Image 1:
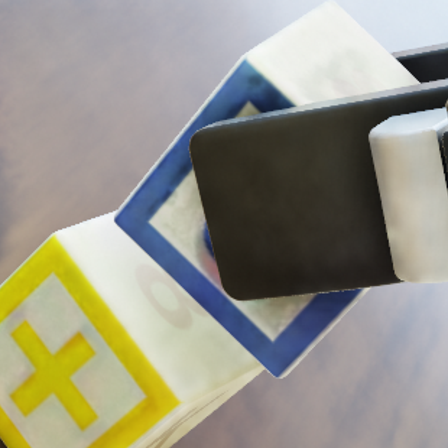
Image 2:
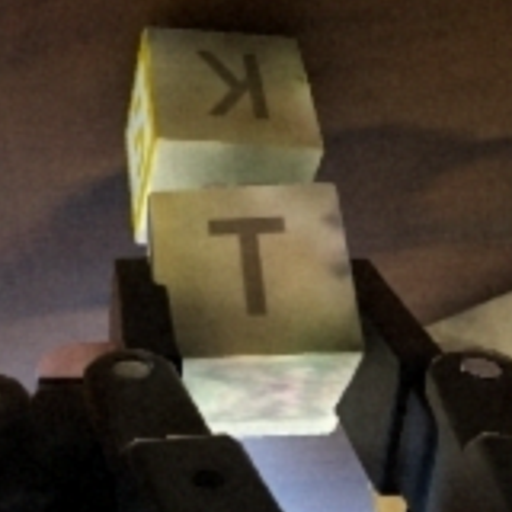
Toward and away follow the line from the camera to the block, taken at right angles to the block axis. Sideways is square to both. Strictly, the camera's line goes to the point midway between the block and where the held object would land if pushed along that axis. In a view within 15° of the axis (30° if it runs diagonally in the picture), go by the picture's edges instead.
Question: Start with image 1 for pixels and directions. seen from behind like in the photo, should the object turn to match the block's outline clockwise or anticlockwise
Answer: clockwise
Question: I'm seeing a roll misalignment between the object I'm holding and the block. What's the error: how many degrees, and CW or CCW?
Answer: 8° CCW
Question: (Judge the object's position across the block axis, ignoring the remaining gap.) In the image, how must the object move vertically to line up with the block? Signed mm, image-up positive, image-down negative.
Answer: +2 mm
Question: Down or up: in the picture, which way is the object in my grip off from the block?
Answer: down
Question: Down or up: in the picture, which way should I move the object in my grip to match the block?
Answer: up
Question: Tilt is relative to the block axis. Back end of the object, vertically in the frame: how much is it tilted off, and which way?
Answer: 6°, up
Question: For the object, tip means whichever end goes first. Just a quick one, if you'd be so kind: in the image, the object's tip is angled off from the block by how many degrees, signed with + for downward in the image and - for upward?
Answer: +6°
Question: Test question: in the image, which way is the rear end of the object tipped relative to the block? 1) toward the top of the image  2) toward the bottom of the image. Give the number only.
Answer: 1
